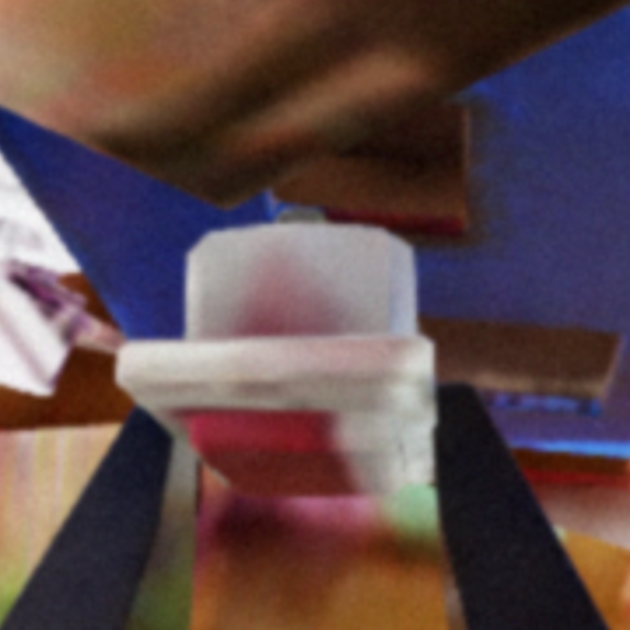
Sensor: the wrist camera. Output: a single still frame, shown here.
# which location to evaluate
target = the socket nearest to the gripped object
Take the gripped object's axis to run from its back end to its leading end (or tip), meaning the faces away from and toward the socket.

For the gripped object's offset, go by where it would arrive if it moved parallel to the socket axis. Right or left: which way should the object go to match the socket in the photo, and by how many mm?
Right, 4.4 mm
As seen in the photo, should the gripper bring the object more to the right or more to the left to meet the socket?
It should bring it more to the right.
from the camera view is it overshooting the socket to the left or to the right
to the left
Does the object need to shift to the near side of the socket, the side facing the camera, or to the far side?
near
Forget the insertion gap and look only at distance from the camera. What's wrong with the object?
Too far from the camera.
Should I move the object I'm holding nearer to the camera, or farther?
I should move it nearer.
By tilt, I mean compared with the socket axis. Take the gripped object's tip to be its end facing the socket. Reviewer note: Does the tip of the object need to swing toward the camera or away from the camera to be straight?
The tip needs to swing 2° away from the camera.
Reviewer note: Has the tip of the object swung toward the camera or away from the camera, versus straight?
The tip has swung 2° toward the camera.
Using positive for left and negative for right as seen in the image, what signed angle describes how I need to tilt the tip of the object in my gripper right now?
-7°
